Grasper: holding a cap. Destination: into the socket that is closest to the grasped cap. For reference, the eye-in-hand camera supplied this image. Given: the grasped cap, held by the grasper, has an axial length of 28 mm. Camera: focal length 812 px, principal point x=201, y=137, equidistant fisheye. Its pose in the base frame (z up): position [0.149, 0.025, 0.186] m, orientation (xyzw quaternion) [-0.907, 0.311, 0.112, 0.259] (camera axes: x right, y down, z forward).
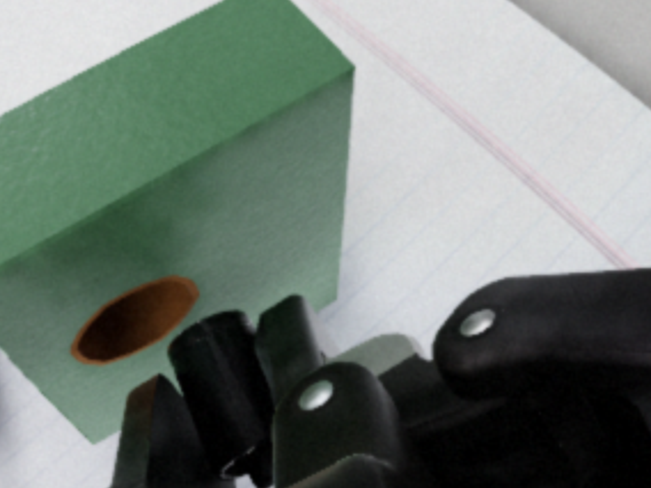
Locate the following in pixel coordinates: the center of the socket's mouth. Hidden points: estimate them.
x=136, y=322

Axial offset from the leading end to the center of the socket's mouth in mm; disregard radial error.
9 mm

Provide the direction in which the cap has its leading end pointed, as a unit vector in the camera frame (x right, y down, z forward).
[-0.42, -0.71, 0.56]

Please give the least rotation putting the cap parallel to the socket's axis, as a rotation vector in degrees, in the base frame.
[2, 0, 5]

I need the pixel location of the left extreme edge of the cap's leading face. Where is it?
x=166, y=355

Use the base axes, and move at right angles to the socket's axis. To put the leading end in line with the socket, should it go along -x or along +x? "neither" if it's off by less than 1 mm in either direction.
-x

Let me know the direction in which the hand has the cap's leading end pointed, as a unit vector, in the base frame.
[0.09, 1.00, -0.03]

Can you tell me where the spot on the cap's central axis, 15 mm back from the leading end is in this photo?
x=247, y=411

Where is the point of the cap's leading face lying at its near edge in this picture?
x=199, y=319

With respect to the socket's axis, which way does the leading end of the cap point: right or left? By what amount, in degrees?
5° right

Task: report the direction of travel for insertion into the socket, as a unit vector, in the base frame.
[0.00, 1.00, 0.00]

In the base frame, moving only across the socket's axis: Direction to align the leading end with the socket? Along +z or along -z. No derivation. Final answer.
+z

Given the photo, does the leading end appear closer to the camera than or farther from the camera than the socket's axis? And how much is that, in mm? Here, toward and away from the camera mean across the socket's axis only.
0 mm

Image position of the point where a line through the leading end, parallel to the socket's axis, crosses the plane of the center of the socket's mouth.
x=181, y=294

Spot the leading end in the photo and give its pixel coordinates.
x=207, y=334
